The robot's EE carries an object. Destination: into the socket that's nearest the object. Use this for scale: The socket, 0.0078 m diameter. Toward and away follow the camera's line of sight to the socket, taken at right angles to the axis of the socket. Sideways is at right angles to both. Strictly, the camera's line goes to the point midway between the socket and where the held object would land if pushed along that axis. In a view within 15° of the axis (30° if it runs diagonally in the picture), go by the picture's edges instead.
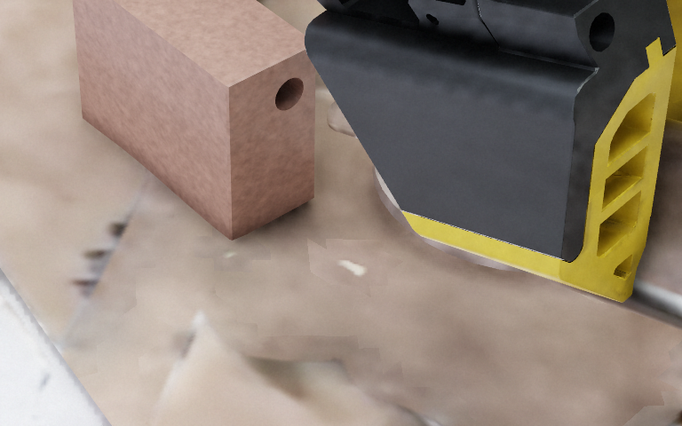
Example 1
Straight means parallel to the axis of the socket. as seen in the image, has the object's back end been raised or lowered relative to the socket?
it's been raised.
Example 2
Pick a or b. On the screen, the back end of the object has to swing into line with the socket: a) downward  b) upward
a
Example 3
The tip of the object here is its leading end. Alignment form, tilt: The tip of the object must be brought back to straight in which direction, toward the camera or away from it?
The tip must be brought back 8° toward the camera.
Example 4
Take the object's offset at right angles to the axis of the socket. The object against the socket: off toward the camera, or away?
away
